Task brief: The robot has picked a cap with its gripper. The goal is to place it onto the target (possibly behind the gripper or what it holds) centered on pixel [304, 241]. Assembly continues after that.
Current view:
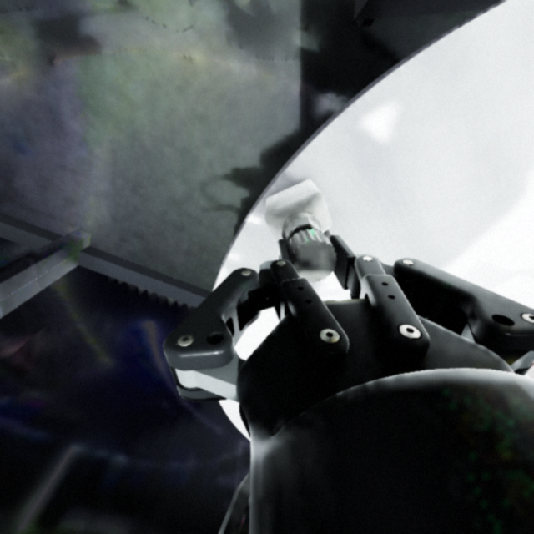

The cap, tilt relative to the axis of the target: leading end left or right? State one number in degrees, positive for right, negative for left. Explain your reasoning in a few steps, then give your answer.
Leading end at (307,250)
10 mm back along its center line: (310,256)
If it were straight, that would be at (309,257)
The difference has a component of 1.0 px right
At about 1.49 px/mm, that's 1.0 / 1.49 = 0.7 mm
Its tail end leans asin(0.7 / 10) = 4° that way, so its leading end points left
=> -4

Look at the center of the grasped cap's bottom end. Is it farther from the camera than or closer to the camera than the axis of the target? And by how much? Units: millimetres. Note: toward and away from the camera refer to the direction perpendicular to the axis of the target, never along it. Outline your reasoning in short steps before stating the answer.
Leading end at (307,250), target at (304,241)
Gap along the axis ≈ 7.5 mm
Pushed straight on, it lands at (306,246)
Its miss has a component of 5.3 px farther from the camera
Scale that way ≈ 1.22 px/mm
Offset = 5.3 / 1.22 = 4.3 mm
=> 4.3 mm farther

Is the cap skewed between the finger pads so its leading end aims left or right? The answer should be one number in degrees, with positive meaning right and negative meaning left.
-1

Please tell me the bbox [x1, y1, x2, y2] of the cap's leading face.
[284, 228, 330, 270]

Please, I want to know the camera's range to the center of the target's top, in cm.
17.8 cm

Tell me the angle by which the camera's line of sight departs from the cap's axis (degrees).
27

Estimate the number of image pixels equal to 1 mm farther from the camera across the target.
1.2

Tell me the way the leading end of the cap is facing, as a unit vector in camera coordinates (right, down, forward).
[-0.04, -0.48, 0.88]
